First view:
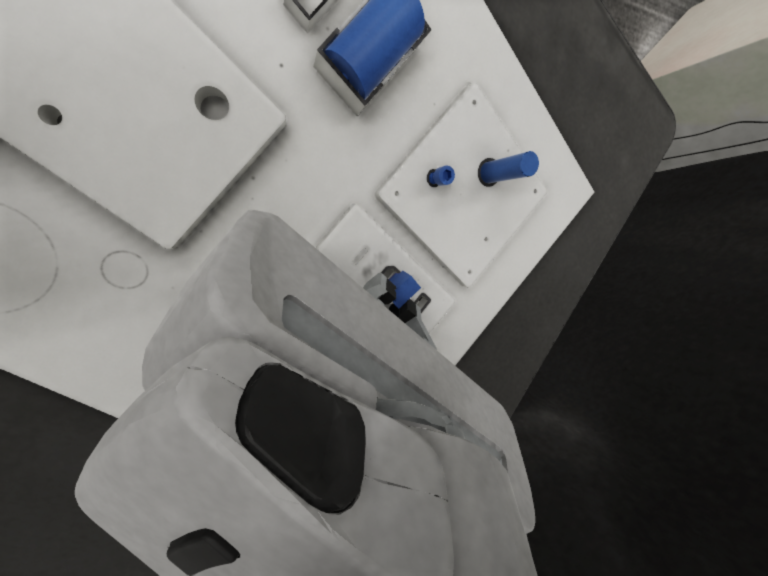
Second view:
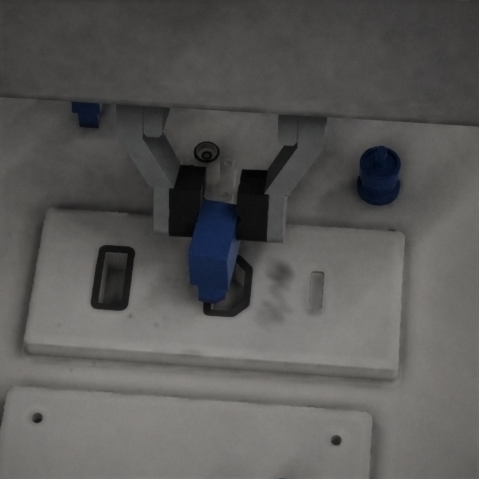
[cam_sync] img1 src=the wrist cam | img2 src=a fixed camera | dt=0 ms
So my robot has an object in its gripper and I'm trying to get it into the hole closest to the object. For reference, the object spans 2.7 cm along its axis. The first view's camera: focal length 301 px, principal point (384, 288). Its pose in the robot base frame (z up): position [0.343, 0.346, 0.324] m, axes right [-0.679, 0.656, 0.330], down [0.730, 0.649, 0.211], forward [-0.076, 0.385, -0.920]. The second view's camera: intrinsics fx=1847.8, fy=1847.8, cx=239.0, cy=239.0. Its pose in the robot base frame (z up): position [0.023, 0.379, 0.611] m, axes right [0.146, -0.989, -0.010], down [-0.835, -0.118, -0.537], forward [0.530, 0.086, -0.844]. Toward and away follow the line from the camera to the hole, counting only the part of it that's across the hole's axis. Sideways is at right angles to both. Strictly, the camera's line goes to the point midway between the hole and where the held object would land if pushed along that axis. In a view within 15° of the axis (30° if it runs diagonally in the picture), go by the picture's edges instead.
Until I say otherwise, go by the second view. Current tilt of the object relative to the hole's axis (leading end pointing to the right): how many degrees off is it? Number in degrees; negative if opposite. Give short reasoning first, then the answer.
Leading end at (217, 280)
20 mm back along its center line: (215, 242)
If it were straight, that would be at (215, 246)
The difference has a component of 0.1 px to the left
At about 3.28 px/mm, that's 0.1 / 3.28 = 0.0 mm
Its back end leans asin(0.0 / 20) = 0° that way
So: 0
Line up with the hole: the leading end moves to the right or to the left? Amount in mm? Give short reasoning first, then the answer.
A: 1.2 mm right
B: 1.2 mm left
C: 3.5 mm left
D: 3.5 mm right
Leading end at (217, 280), hole at (228, 284)
Gap along the axis ≈ 3.4 mm
Pushed straight in, it lands at (217, 286)
Its miss has a component of 11.2 px to the left
Scale that way ≈ 3.17 px/mm
Offset = 11.2 / 3.17 = 3.5 mm
So: D
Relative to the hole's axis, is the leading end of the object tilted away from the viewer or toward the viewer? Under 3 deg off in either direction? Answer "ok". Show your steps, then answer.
Leading end at (217, 280)
20 mm back along its center line: (215, 242)
If it were straight, that would be at (215, 246)
The difference has a component of 3.7 px away from the viewer
At about 2.77 px/mm, that's 3.7 / 2.77 = 1.3 mm
Its back end leans asin(1.3 / 20) = 4° that way, so its leading end points toward the viewer
So: toward
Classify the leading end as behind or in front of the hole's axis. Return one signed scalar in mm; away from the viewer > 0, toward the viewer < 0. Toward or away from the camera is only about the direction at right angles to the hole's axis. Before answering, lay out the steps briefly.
The second view: leading end at (217, 280), hole at (228, 284)
The first view: leading end at (392, 282), hole at (386, 279)
Let g be the gap along the axis, d the offset away from the second view's camera, and s the offset to the right in the second view
s ≈ -3.5 mm
In the second view it looks 1.5 mm out along the axis: 0.52 g + 0.86 d + 0.01 s = 1.5
In the first view it looks 0.1 mm across the axis (down is positive): 1.0 d - 0.09 s = 0.1
Solving: g = 3.3 mm, d = -0.2 mm
So: -0.2
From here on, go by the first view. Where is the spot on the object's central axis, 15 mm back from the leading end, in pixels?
(398, 287)
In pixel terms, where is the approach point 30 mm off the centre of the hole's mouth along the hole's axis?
(401, 287)
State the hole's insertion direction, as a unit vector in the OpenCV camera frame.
[-0.33, -0.21, 0.92]
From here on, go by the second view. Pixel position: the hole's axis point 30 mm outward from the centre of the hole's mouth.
(226, 233)
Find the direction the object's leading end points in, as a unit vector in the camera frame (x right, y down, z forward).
[0.01, 0.59, 0.81]
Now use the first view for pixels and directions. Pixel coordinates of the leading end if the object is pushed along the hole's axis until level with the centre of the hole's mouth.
(390, 281)
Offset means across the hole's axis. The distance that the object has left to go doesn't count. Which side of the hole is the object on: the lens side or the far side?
the far side
